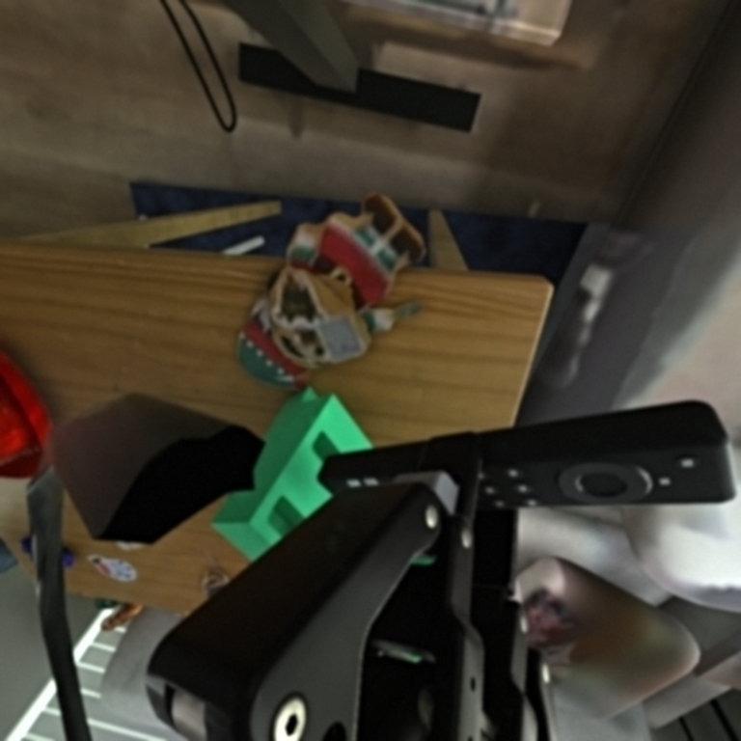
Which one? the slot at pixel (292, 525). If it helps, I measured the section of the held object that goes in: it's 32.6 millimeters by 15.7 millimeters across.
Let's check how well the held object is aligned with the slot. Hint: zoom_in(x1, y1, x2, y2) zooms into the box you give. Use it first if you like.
zoom_in(210, 330, 580, 700)
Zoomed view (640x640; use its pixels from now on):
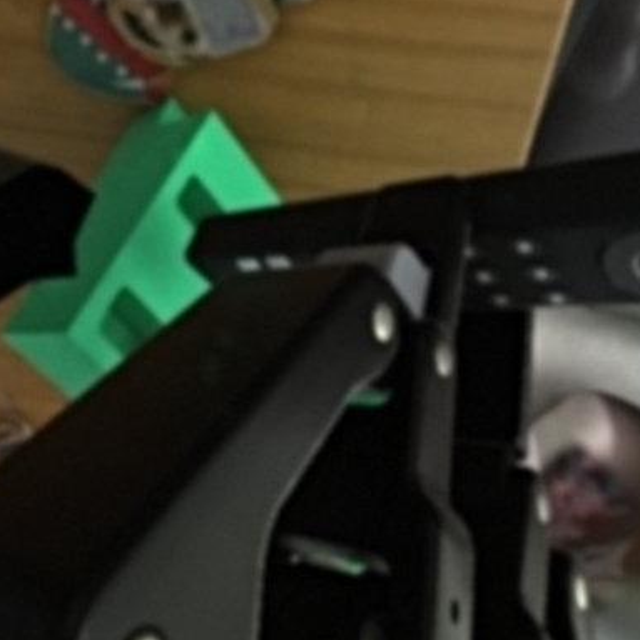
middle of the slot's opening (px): (142, 338)
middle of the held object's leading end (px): (217, 265)
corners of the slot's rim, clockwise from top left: (123, 281), (184, 345), (161, 394), (94, 329)
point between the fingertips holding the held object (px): (455, 238)
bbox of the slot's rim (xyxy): [94, 281, 184, 394]
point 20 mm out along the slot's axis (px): (188, 337)
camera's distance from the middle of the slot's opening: 21.1 cm
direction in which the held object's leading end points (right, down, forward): [-0.78, 0.25, 0.57]
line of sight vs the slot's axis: 41°
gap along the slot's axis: 26.6 mm
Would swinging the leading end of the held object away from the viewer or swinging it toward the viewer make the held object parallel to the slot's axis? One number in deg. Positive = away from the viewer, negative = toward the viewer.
-1
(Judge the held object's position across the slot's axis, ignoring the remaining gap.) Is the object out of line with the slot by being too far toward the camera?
No
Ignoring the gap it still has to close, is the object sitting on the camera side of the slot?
No
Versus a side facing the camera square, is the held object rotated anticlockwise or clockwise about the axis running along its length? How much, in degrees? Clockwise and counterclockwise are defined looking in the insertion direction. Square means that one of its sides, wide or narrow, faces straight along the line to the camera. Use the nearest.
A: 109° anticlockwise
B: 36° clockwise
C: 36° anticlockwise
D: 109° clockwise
B
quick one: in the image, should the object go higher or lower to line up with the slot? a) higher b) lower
b
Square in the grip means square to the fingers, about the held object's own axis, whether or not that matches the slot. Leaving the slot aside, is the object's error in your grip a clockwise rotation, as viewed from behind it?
No
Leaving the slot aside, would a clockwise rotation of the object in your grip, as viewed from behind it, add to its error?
No
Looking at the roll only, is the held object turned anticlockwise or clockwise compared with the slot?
anticlockwise
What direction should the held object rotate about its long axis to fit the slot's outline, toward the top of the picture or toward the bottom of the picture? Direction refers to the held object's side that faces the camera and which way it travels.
up
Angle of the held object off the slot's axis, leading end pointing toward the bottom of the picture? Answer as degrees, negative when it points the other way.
-1
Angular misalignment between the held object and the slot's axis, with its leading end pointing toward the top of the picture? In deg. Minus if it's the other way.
+1
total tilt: 1°
